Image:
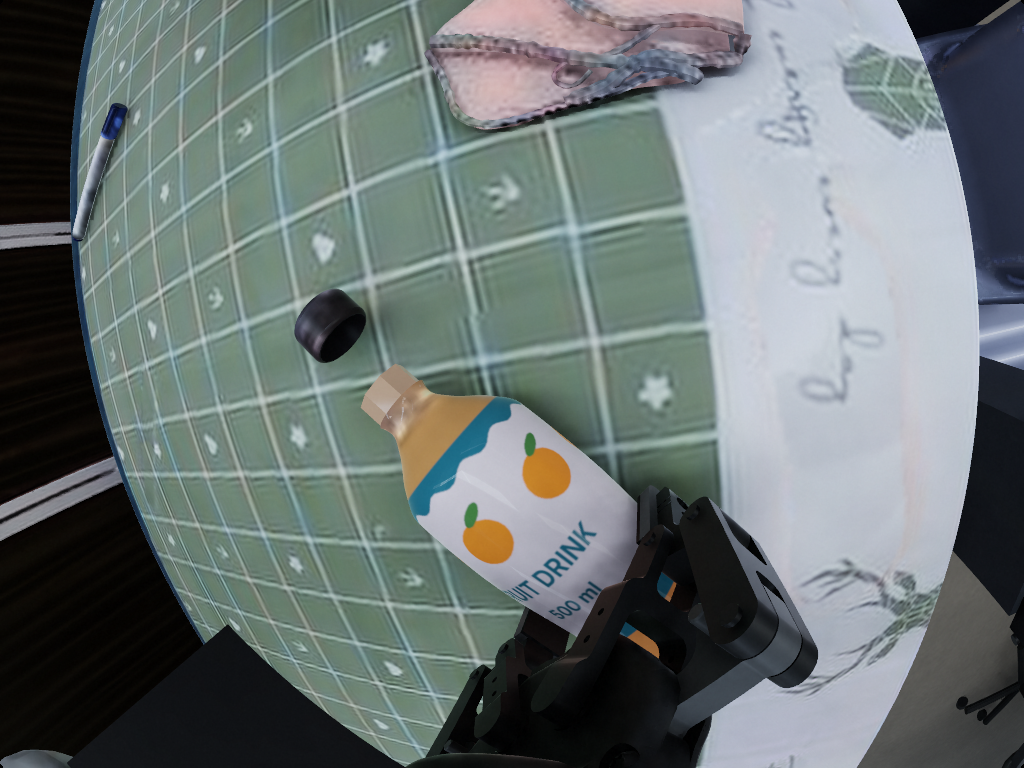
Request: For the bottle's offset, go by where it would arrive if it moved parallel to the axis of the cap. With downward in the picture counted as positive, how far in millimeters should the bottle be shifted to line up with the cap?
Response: -4 mm
